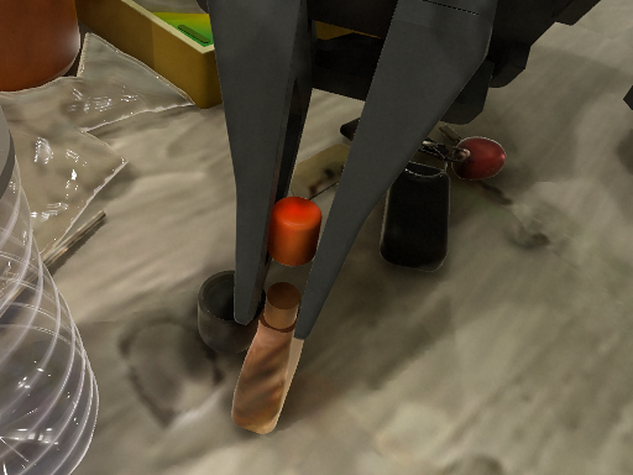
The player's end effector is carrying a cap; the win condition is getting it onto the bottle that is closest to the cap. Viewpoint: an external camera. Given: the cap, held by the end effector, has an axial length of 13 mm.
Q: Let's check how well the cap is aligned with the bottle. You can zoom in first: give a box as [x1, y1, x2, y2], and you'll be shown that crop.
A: [220, 200, 390, 370]
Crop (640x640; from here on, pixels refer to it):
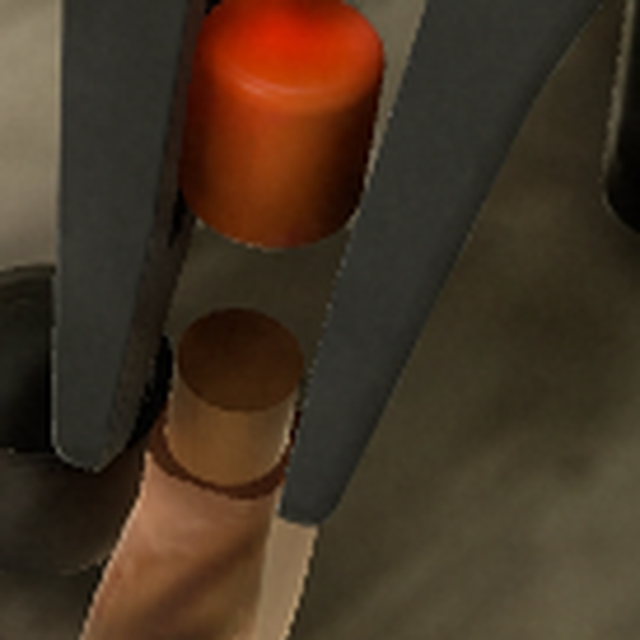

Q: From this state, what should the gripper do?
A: Swing the cap's back end 4 degrees toward the viewer, pivoting on its lower end. Move the cap 2.4 mm toward the viewer. Then slide it straight on.

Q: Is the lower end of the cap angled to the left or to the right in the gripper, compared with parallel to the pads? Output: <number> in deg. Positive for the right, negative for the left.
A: 1

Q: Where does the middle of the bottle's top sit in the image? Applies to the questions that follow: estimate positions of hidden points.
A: (240, 359)

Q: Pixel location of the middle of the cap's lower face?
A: (268, 188)

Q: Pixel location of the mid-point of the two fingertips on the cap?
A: (197, 481)

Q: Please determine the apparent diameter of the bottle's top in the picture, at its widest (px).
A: 129

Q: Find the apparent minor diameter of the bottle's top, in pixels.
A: 103

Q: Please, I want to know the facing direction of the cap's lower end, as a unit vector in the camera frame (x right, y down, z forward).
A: [-0.15, 0.72, 0.68]

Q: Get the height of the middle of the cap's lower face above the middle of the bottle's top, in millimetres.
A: 16.1

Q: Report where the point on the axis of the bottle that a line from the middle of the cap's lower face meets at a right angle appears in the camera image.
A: (267, 215)

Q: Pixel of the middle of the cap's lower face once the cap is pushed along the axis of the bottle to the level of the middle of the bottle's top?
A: (241, 333)

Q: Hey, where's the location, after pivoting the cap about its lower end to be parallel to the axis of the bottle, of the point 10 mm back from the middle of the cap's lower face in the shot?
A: (287, 84)

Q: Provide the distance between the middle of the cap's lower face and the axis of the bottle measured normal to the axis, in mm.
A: 2.4
